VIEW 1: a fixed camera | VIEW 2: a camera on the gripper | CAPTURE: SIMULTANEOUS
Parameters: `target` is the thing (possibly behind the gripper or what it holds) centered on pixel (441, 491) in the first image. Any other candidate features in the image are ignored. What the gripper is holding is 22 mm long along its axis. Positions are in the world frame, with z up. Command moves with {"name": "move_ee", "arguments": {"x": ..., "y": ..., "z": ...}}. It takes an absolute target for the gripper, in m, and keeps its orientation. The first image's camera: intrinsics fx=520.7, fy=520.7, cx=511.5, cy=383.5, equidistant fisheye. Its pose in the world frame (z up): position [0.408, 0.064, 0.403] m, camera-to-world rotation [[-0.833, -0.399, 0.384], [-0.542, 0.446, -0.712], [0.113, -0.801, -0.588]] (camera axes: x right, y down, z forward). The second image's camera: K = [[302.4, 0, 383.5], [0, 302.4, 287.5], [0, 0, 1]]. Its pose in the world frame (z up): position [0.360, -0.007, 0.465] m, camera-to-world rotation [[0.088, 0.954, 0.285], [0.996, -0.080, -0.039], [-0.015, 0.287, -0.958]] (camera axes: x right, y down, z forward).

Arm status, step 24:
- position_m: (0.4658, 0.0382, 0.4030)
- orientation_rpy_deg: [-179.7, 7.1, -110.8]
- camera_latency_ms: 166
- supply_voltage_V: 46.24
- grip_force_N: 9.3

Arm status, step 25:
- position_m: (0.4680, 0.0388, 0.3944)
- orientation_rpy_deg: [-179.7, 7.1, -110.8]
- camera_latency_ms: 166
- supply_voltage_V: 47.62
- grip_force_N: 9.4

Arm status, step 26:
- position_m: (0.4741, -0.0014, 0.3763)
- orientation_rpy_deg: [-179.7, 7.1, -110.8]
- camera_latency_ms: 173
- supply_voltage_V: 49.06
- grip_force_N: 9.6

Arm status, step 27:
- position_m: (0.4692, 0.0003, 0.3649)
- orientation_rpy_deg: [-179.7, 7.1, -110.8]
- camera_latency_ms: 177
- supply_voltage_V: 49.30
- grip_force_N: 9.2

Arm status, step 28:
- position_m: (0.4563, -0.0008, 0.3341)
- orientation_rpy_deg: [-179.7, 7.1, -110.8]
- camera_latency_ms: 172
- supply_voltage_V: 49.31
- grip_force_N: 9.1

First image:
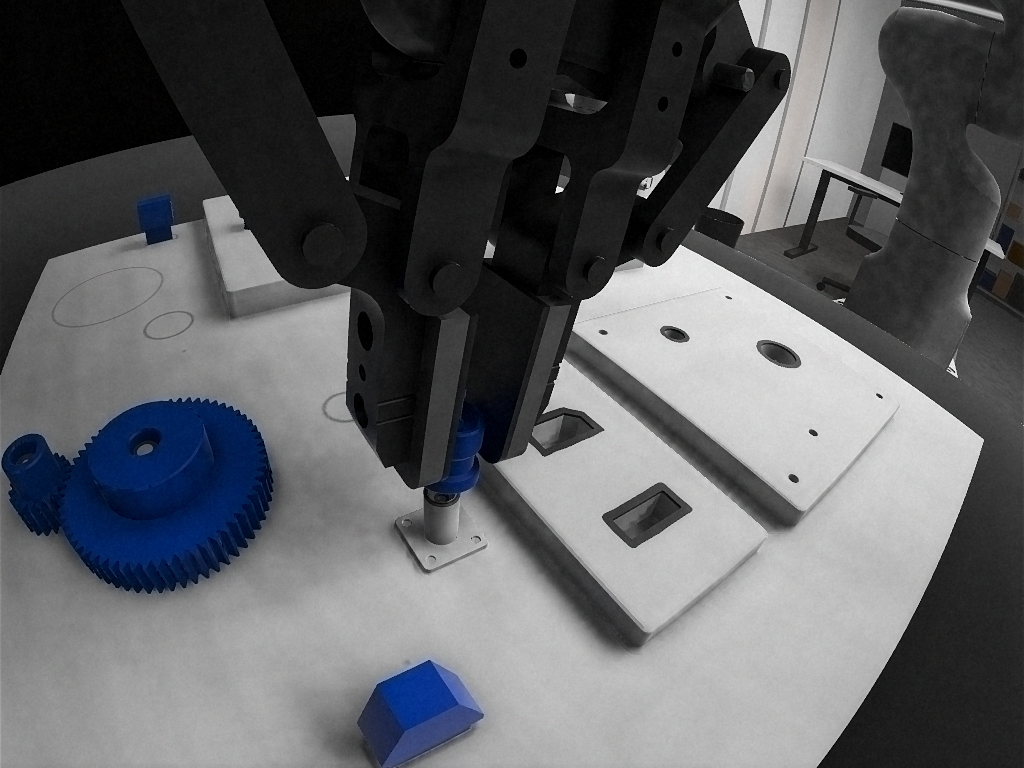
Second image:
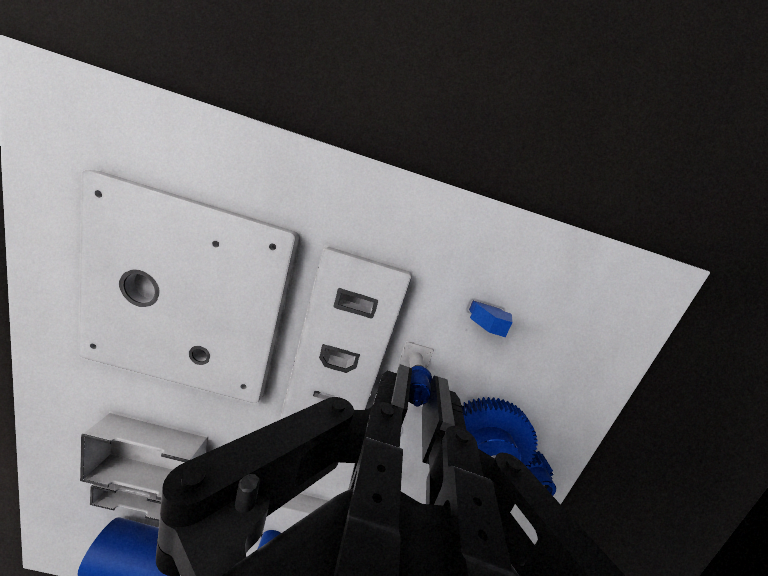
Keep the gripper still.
{"name": "move_ee", "arguments": {"x": 0.4563, "y": -0.0008, "z": 0.3341}}
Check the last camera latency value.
172 ms
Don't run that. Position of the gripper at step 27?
(0.4692, 0.0003, 0.3649)
